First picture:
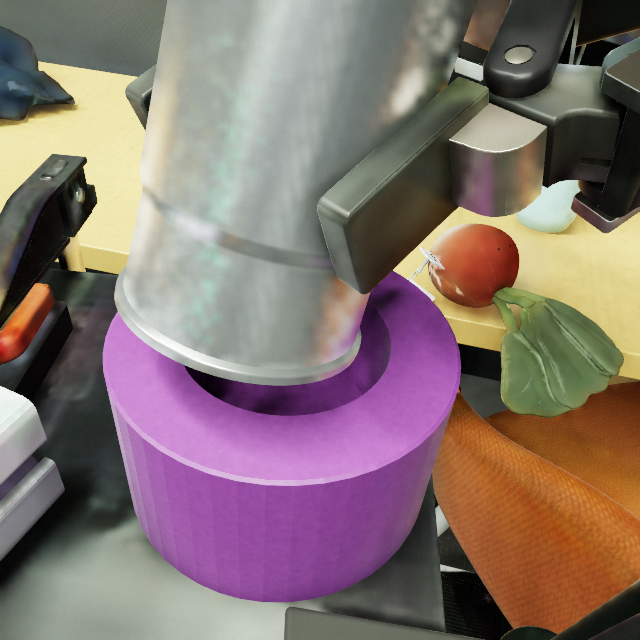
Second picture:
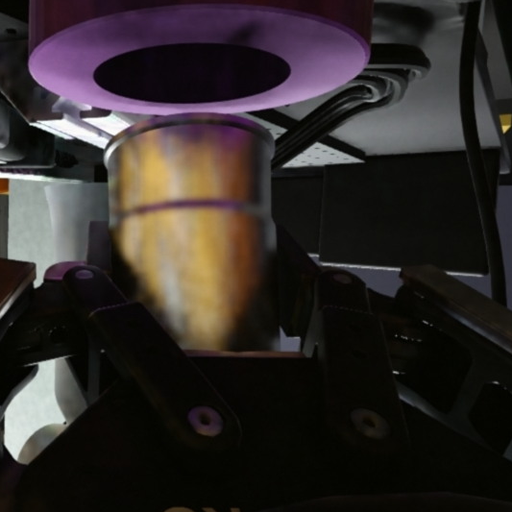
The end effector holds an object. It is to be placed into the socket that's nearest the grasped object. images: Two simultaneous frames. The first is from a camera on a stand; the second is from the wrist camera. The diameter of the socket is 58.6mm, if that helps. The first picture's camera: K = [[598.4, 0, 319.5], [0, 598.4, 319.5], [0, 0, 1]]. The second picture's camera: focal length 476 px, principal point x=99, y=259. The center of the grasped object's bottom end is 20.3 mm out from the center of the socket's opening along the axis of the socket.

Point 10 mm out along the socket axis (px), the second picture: x=186, y=112
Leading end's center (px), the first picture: x=242, y=310
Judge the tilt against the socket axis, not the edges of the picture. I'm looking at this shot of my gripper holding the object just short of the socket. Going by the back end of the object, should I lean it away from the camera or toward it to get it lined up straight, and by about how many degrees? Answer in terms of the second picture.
Away from the camera, 16°
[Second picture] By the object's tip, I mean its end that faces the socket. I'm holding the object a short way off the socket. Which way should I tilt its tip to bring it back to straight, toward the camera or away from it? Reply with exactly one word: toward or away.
toward
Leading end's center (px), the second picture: x=186, y=155
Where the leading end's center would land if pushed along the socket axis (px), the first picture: x=243, y=371
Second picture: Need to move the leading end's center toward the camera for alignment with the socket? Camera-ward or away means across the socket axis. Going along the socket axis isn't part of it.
Yes
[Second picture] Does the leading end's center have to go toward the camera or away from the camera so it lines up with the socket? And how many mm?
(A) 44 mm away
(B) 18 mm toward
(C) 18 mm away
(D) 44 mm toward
B
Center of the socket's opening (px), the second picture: x=188, y=79
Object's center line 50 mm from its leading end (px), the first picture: x=299, y=95
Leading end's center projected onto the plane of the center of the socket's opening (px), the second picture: x=189, y=95
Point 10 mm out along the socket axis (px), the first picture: x=287, y=307
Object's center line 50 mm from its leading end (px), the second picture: x=189, y=298
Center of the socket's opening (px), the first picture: x=286, y=335
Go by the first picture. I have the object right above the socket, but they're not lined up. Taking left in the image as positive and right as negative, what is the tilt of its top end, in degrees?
-13°
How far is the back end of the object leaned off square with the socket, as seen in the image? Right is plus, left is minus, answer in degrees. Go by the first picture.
13°
